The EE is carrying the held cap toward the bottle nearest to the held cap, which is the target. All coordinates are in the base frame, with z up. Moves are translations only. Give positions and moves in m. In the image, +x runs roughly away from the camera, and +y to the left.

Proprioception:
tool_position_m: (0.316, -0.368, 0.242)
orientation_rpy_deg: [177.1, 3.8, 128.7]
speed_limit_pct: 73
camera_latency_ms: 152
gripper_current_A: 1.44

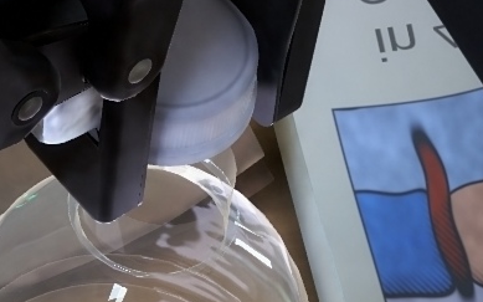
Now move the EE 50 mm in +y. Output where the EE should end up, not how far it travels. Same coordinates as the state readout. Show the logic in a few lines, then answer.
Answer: Now at (0.316, -0.368, 0.242)
Move by (0.000, 0.050, 0.000)
x: 0.316 + 0.000 = 0.316
y: -0.368 + 0.050 = -0.318
z: 0.242 + 0.000 = 0.242
Answer: (0.316, -0.318, 0.242)

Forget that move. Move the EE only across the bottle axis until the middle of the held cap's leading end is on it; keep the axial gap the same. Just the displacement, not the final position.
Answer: (-0.003, -0.001, 0.000)
